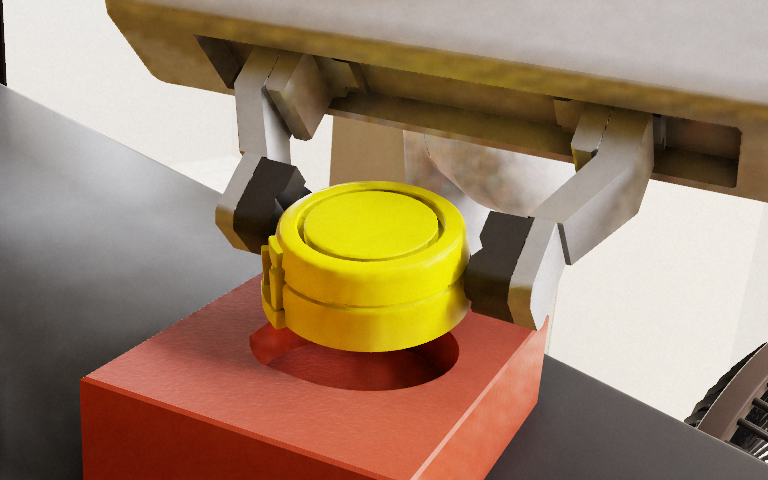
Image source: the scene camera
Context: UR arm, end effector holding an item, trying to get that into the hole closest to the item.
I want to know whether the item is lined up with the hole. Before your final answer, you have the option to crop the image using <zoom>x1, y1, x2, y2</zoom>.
<zoom>130, 80, 530, 480</zoom>
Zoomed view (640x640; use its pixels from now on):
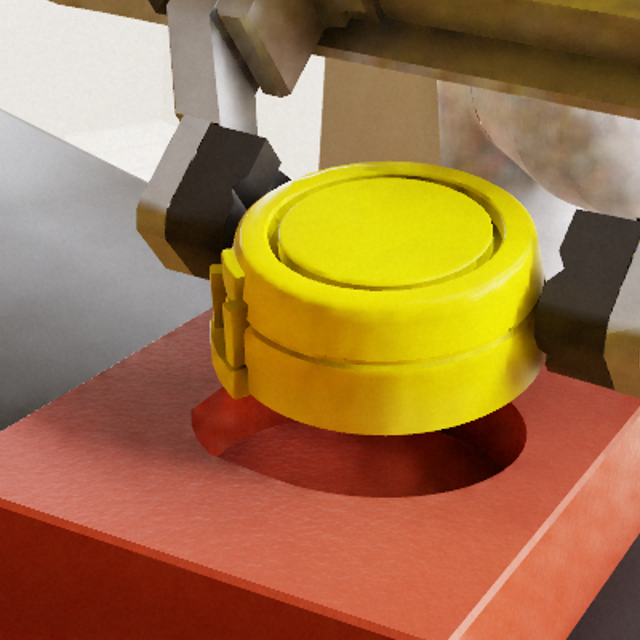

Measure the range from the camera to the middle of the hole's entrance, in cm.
22.5 cm

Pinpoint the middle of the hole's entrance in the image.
(359, 419)

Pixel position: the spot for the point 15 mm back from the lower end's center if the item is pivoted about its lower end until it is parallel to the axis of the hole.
(387, 241)

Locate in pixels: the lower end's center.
(379, 343)

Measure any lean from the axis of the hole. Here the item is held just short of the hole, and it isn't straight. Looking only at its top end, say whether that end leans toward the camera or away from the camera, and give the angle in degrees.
Toward the camera, 10°

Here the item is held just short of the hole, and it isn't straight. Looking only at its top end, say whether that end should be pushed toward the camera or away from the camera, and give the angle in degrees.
Away from the camera, 10°

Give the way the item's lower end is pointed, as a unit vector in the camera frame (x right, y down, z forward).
[0.01, 0.86, 0.51]

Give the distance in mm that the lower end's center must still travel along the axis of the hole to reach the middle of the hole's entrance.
12.0 mm

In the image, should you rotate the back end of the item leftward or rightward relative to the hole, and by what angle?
Rightward, 5°

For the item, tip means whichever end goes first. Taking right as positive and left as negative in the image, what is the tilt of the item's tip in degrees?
5°

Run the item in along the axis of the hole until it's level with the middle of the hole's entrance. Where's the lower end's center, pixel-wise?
(374, 421)

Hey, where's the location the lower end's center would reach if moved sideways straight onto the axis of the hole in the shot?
(365, 341)

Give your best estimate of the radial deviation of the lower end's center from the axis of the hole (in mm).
2.1 mm
